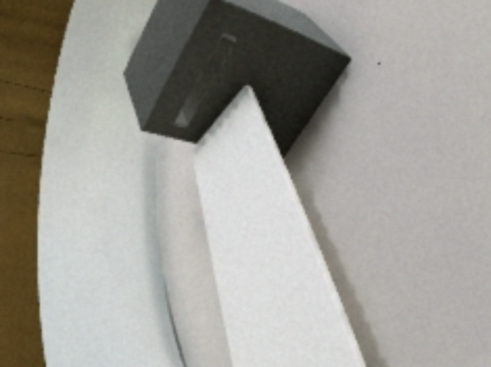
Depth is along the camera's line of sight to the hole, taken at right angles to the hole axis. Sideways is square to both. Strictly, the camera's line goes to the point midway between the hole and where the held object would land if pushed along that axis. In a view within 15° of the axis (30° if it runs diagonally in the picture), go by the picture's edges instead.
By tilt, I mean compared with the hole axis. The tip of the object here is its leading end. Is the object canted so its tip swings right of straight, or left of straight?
Right
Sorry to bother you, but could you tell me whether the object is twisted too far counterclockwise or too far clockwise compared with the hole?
Clockwise
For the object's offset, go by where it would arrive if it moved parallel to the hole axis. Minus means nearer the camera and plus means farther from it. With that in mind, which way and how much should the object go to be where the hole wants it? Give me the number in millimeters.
-19.6 mm
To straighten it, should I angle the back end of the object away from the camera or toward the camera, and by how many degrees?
Away from the camera, 8.6 degrees
